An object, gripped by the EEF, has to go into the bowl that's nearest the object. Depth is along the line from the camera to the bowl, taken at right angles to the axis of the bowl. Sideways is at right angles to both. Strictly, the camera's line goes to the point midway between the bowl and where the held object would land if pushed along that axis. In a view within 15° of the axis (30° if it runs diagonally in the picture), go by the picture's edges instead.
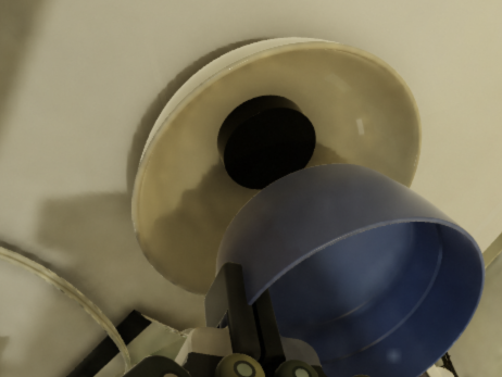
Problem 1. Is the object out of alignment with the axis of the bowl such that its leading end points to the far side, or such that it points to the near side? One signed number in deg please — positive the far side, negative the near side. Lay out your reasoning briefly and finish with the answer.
If it were straight, the object would be seen about 55° from end-on
It's seen about 43° from end-on
Its back end leans 55 - 43 = 12° to the near side, so its leading end points to the far side
Answer: 12

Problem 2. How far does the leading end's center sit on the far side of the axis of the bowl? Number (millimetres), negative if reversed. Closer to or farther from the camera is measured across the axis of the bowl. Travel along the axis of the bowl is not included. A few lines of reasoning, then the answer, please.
Leading end at x=319, y=254, bowl at x=292, y=196
Gap along the axis ≈ 17.6 mm
Pushed straight in, it lands at x=304, y=228
Its miss has a component of 33.8 px to the far side
Scale that way ≈ 1.42 px/mm
Offset = 33.8 / 1.42 = 23.8 mm
Answer: 23.8

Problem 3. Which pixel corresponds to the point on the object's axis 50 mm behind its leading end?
x=367, y=332

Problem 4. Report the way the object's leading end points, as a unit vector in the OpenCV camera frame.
[-0.33, -0.35, 0.88]
